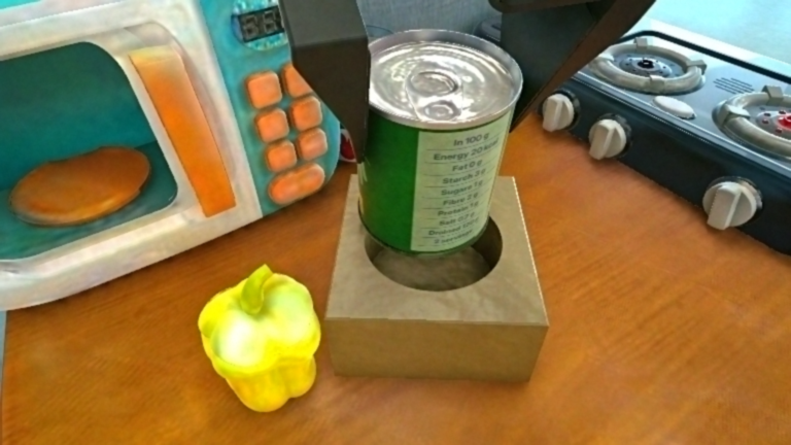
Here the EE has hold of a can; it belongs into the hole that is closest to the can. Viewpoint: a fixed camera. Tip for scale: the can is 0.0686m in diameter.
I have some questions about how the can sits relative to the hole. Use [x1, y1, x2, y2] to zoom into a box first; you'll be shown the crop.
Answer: [240, 0, 640, 400]
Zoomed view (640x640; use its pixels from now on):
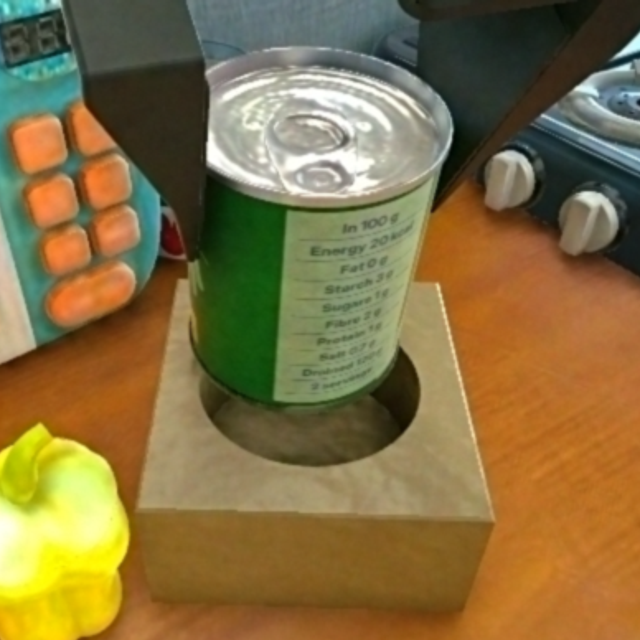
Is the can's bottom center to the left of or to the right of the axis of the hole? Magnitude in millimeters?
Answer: 5.6 mm left
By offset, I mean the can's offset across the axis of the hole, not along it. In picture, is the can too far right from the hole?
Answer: No
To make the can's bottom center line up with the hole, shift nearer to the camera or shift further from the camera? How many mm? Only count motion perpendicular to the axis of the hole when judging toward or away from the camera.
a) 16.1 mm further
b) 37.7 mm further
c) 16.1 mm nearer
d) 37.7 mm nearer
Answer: c
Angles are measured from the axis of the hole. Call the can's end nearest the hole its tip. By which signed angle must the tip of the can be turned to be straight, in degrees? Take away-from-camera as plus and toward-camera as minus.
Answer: -6°
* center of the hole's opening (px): (308, 380)
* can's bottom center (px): (293, 331)
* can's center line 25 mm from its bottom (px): (298, 275)
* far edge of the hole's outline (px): (311, 310)
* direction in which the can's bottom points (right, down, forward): [-0.02, 0.66, 0.75]
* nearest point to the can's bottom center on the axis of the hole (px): (309, 365)
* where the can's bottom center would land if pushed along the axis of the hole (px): (293, 345)
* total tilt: 7°
